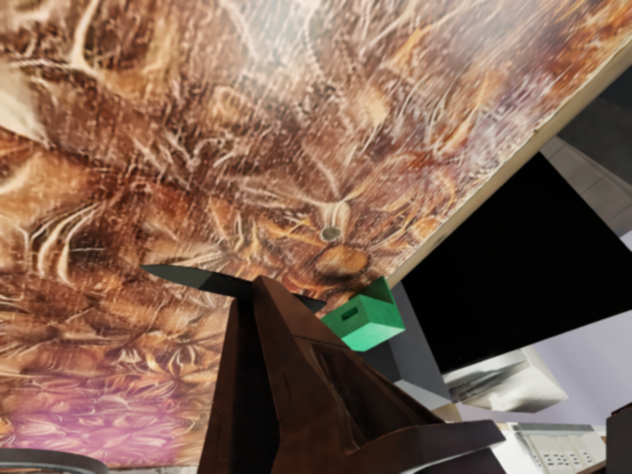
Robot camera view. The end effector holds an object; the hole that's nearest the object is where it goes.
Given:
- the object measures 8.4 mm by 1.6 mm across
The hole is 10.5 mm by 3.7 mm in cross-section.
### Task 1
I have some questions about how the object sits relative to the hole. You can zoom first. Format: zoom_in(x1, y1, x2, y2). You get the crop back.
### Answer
zoom_in(290, 260, 390, 360)
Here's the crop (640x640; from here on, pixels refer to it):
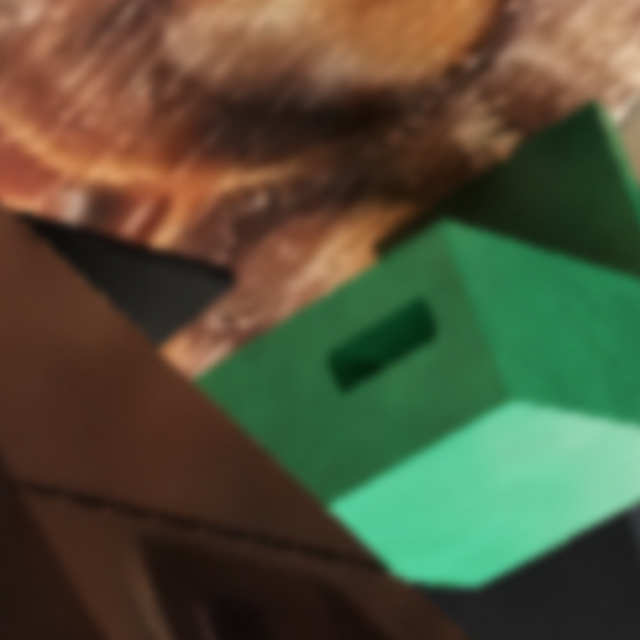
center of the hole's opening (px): (381,345)
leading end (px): (194,309)
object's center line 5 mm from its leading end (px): (151,298)
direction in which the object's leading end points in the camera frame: [0.61, 0.31, 0.73]
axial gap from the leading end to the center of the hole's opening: 25.4 mm
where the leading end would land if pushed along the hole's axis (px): (396,352)
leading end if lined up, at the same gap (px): (179,301)
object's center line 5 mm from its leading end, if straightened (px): (148,299)
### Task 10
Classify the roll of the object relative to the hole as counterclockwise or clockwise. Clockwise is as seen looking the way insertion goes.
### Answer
counterclockwise
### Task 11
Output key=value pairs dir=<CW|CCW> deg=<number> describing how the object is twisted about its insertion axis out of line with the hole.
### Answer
dir=CCW deg=8
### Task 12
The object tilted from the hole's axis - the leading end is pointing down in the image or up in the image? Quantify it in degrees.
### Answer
1° down
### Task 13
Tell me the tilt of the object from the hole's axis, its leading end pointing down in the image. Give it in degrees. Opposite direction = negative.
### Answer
1
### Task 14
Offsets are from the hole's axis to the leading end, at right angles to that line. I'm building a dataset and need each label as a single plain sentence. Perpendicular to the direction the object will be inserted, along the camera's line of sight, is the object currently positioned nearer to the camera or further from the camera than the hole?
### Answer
It is positioned nearer to the camera.
